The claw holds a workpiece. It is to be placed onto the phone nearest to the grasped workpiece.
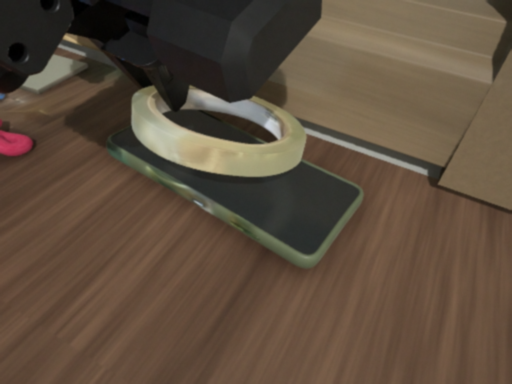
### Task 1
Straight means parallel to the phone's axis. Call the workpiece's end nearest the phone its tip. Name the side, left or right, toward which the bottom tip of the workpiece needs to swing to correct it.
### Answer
right
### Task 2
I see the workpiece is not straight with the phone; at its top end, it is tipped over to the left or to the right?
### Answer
It is tipped to the right.
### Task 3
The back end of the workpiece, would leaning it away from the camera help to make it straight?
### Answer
No
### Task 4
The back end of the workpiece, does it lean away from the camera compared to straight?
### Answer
Yes
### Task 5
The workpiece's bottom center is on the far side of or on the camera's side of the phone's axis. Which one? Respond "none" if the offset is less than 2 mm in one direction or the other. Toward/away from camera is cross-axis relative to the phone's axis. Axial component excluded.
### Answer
Camera's side
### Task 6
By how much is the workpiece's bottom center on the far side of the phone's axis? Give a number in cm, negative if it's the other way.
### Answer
-0.40
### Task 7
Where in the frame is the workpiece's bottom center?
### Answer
[220, 135]
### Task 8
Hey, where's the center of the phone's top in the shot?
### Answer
[231, 162]
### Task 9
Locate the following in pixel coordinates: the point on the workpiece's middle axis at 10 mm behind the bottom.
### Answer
[223, 120]
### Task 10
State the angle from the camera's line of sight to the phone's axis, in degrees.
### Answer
52
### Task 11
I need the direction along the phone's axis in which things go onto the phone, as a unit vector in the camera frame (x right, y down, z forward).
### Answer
[-0.08, 0.74, 0.67]
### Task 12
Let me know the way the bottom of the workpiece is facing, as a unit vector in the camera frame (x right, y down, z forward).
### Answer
[-0.21, 0.83, 0.51]
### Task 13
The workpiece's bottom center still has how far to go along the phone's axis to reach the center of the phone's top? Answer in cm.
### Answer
2.36 cm
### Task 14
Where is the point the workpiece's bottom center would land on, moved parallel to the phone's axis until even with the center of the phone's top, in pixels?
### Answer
[219, 165]
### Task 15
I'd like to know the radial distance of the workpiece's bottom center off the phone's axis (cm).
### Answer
0.87
